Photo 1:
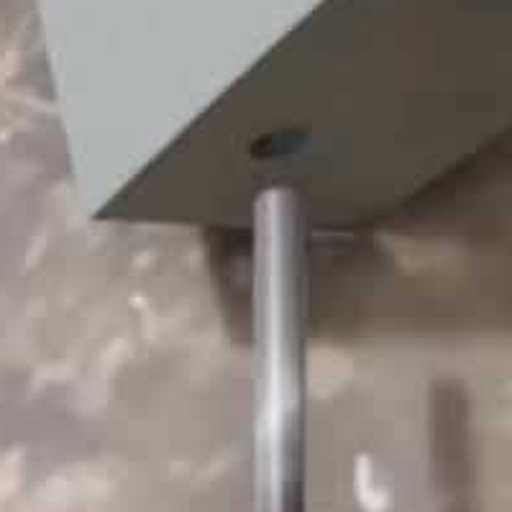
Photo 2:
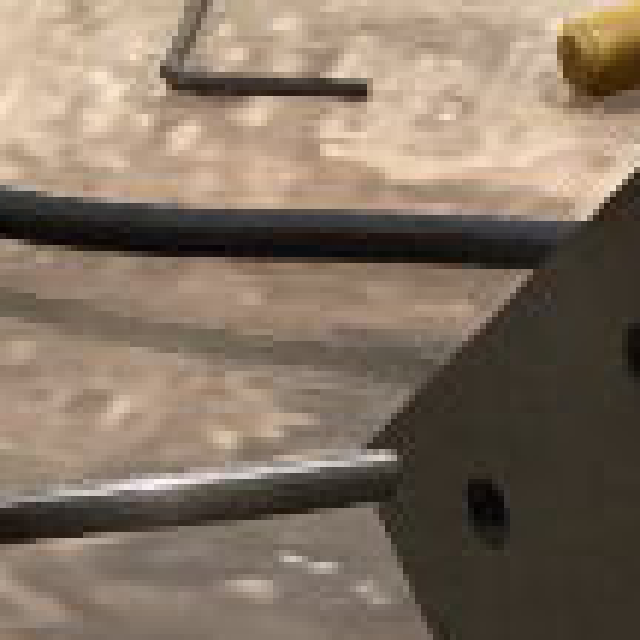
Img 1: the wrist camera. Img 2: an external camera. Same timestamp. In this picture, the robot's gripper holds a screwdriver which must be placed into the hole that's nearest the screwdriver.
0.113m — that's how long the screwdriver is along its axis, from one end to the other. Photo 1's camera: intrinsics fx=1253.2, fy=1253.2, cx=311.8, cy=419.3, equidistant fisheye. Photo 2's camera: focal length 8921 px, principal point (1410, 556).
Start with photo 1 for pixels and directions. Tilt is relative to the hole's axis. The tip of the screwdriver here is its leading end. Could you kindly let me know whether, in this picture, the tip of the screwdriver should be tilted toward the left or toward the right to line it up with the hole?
The tip should be tilted toward the left.
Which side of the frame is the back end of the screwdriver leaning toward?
Left
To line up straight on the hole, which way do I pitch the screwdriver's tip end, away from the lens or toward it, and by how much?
Toward the lens, 3°
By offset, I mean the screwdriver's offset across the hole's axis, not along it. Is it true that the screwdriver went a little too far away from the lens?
No
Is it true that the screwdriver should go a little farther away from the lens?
Yes
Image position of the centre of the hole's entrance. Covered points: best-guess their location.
(278, 143)
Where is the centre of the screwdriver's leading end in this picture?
(278, 193)
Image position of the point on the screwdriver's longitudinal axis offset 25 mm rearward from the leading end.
(283, 445)
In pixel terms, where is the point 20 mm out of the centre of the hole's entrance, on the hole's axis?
(331, 321)
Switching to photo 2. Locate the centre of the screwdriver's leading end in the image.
(399, 473)
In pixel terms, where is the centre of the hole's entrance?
(487, 512)
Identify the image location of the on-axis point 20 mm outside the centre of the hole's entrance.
(281, 575)
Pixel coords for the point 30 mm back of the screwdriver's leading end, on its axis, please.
(49, 516)
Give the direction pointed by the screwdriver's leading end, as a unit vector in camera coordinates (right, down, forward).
[0.91, -0.12, 0.39]
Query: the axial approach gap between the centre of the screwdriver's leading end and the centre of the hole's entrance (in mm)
7.7 mm
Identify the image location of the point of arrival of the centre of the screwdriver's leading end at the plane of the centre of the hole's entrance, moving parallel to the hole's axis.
(477, 449)
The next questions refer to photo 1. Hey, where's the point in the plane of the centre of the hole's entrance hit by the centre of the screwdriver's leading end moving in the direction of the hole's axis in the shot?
(258, 125)
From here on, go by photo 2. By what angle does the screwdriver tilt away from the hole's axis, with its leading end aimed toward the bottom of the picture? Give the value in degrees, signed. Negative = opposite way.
10
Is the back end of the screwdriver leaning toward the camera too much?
No
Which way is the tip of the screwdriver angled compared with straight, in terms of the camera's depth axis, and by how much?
Toward the camera, 10°
